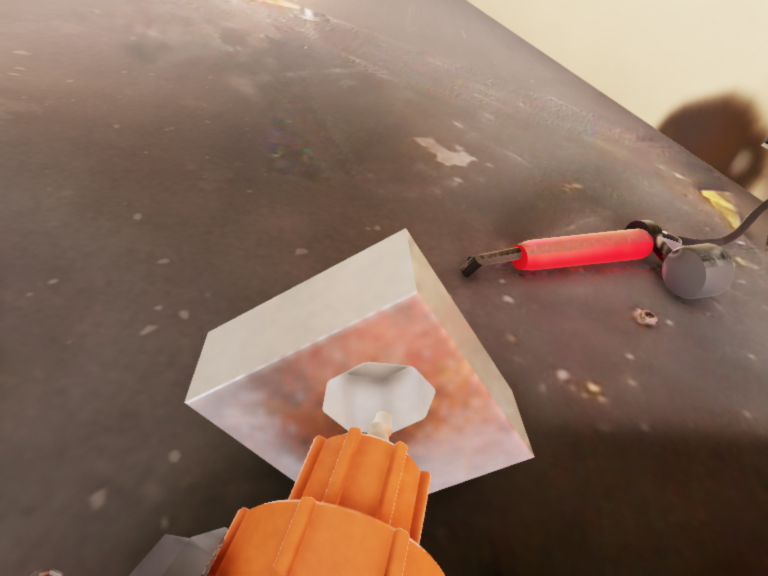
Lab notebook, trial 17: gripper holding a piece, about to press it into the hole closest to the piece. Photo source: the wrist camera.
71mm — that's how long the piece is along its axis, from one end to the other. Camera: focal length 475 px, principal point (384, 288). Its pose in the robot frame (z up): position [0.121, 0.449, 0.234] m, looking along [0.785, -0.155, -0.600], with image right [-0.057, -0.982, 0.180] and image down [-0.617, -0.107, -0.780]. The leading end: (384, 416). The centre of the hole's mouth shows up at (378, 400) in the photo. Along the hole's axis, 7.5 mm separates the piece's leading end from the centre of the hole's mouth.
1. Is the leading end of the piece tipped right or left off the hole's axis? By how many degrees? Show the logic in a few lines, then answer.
Leading end at (384, 416)
50 mm back along its center line: (342, 555)
If it were straight, that would be at (394, 564)
The difference has a component of 51.5 px left
At about 3.58 px/mm, that's 51.5 / 3.58 = 14.4 mm
Its back end leans asin(14.4 / 50) = 17° that way, so its leading end points right
Final answer: right, 17°

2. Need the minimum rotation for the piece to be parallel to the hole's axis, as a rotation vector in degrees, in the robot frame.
[0, 0, 17]

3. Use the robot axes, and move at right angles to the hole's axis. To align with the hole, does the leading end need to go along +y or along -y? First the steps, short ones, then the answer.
Move right ≈ -1.7 mm, along [0.00, -0.98, 0.22]
Move to the far side ≈ 0.0 mm, along [0.00, -0.22, -0.98]
y: -1.7 × -0.98 + 0.0 × -0.22 = 1.7 mm
Final answer: +y

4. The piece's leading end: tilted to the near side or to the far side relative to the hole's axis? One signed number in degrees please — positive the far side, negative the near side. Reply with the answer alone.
3

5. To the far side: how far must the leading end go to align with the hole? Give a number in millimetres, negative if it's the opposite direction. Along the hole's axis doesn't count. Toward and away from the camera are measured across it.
0.0

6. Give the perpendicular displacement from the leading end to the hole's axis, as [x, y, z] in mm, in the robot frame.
[0.0, 1.7, -0.4]
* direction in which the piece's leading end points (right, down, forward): [0.23, -0.56, 0.79]
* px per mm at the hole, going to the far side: 1.7
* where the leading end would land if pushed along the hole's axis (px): (383, 400)
